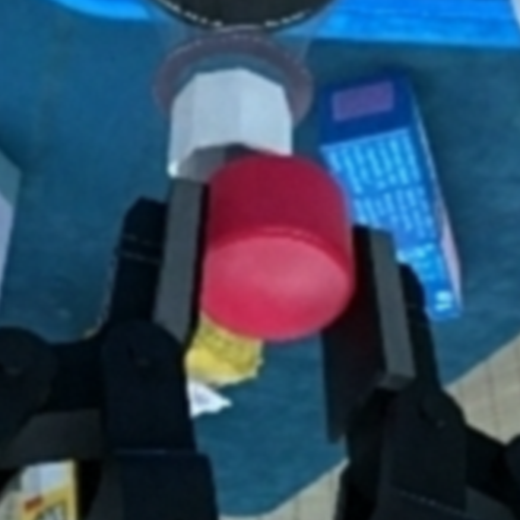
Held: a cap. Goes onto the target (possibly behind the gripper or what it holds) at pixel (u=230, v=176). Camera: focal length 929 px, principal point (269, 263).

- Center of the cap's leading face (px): (271, 215)
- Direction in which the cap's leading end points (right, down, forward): [0.00, -0.70, 0.71]
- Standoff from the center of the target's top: 9.8 mm
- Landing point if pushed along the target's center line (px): (271, 174)
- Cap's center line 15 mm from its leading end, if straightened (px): (270, 281)
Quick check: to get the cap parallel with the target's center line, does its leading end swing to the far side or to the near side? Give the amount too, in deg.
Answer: 14° to the near side
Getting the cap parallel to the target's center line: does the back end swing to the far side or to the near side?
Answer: Far side
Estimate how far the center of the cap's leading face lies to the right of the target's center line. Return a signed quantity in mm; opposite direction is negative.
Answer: 8.4
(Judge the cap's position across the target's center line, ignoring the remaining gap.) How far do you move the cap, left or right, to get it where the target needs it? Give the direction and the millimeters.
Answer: 8.4 mm left
